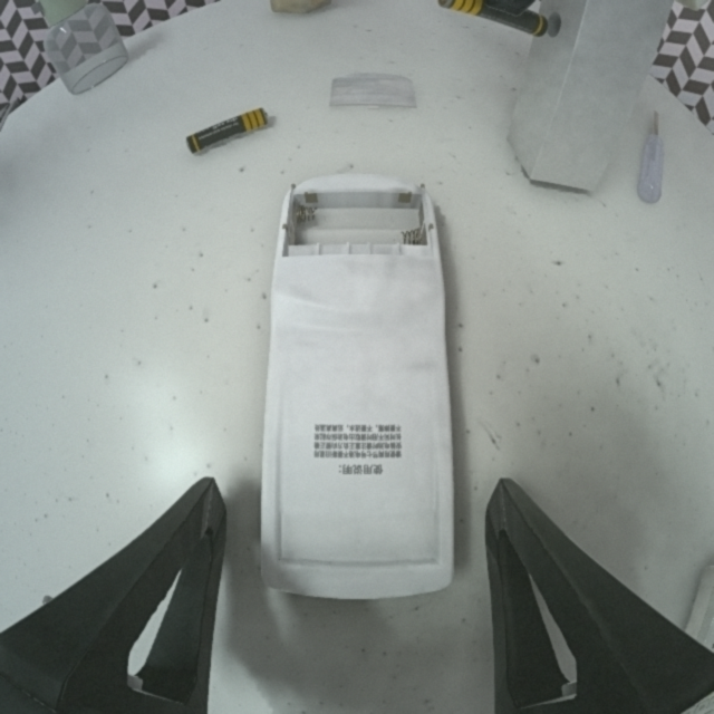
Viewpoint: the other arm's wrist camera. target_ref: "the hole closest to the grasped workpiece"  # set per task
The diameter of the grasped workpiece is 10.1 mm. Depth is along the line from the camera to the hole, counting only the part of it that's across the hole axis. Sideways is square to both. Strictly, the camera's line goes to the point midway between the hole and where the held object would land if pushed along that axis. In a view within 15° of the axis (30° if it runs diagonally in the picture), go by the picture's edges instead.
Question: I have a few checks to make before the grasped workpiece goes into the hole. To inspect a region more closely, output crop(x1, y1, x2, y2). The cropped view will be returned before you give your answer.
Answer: crop(430, 0, 620, 190)
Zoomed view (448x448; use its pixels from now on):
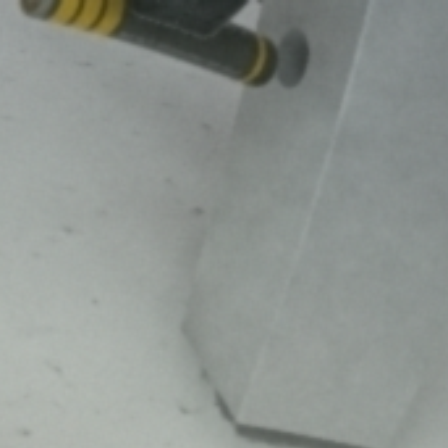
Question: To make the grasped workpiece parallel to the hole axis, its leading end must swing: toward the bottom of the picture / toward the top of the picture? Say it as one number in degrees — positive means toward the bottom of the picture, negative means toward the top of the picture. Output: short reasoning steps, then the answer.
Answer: Leading end at (262, 63)
30 mm back along its center line: (109, 8)
If it were straight, that would be at (88, 24)
The difference has a component of 19.0 px toward the top of the picture
At about 5.7 px/mm, that's 19.0 / 5.7 = 3.3 mm
Its back end leans asin(3.3 / 30) = 6° that way, so its leading end points toward the bottom of the picture
Final answer: -6
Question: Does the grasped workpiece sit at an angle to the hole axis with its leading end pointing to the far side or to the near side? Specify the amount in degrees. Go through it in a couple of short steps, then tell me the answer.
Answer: If it were straight, the grasped workpiece would be seen about 65° from end-on
It's seen about 51° from end-on
Its back end leans 65 - 51 = 14° to the near side, so its leading end points to the far side
Final answer: far side, 14°
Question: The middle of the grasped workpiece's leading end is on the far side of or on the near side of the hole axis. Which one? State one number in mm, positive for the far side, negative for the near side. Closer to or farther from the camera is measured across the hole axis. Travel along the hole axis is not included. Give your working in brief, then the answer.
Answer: Leading end at (262, 63), hole at (291, 58)
Gap along the axis ≈ 8.6 mm
Pushed straight in, it lands at (307, 77)
Its miss has a component of 19.1 px to the near side
Scale that way ≈ 2.75 px/mm
Offset = 19.1 / 2.75 = 6.9 mm
Final answer: -6.9
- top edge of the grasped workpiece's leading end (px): (270, 38)
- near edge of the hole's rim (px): (307, 63)
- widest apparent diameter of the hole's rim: 61 px
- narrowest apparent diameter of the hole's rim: 32 px
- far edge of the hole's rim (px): (276, 54)
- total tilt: 15°
